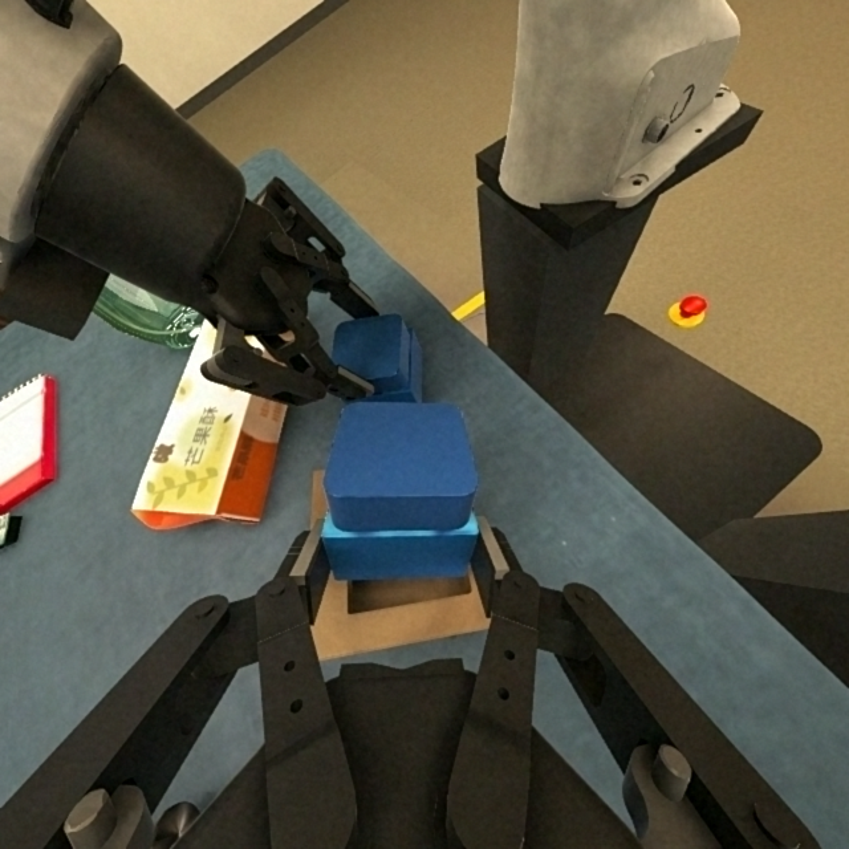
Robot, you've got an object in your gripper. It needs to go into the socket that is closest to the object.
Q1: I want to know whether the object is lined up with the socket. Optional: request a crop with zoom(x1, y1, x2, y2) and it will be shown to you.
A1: zoom(280, 430, 540, 690)
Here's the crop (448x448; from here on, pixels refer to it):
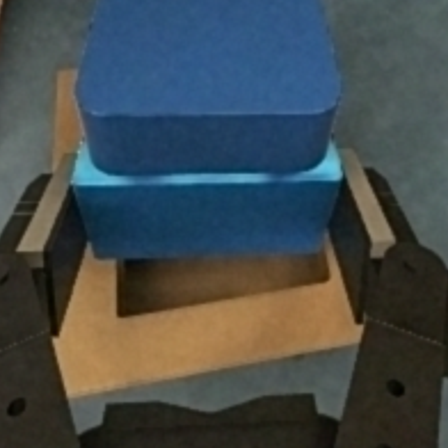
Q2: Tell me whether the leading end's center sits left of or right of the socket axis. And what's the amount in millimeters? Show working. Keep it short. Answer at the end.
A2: Leading end at (209,155), socket at (214,187)
Gap along the axis ≈ 13.5 mm
Pushed straight in, it lands at (210,167)
Its miss has a component of 4.6 px left
Scale that way ≈ 2.93 px/mm
Offset = 4.6 / 2.93 = 1.6 mm
Answer: 1.6 mm left
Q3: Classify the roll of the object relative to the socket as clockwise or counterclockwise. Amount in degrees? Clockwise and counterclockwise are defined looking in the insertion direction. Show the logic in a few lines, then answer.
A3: Across its leading end, its midline runs from (110,157) to (306,153)
Matched to the socket, that would run from (109,167) to (304,144)
So it's rolled about 6° clockwise
Answer: 6° clockwise
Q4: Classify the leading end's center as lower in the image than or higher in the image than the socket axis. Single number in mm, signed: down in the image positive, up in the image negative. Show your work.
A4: Leading end at (209,155), socket at (214,187)
Gap along the axis ≈ 13.5 mm
Pushed straight in, it lands at (210,167)
Its miss has a component of 19.8 px up in the image
Scale that way ≈ 3.01 px/mm
Offset = 19.8 / 3.01 = 6.6 mm
Answer: -6.6
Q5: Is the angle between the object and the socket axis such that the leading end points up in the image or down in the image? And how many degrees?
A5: 16° down
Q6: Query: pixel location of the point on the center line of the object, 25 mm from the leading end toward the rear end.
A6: (210,106)
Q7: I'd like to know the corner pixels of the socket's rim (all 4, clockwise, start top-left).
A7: (114,108), (290,85), (332,281), (116,319)
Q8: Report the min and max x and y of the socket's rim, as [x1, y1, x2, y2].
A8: [114, 85, 332, 319]
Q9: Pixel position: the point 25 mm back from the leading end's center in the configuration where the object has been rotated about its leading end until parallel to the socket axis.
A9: (207,128)
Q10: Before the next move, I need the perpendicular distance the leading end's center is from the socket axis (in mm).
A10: 6.8
